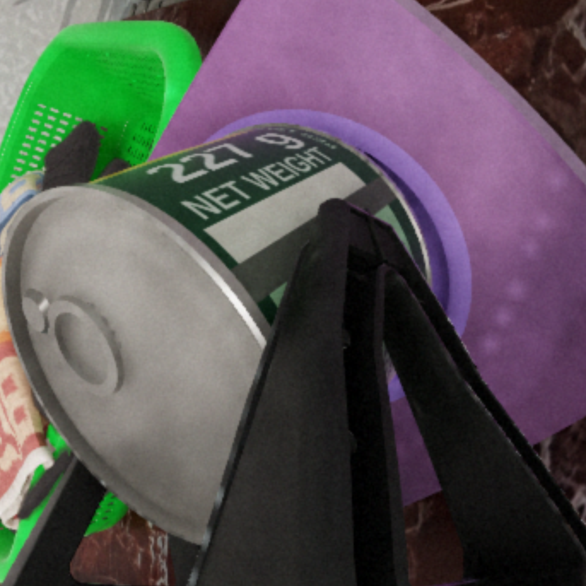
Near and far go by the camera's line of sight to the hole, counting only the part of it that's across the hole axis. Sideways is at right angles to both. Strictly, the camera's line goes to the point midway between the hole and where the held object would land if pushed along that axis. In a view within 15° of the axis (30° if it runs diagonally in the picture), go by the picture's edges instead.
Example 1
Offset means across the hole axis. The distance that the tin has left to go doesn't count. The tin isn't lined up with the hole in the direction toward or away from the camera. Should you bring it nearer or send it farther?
Farther
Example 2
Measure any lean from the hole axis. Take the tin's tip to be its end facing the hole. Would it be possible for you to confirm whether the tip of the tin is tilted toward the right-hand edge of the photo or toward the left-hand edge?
It is tilted toward the right-hand edge.
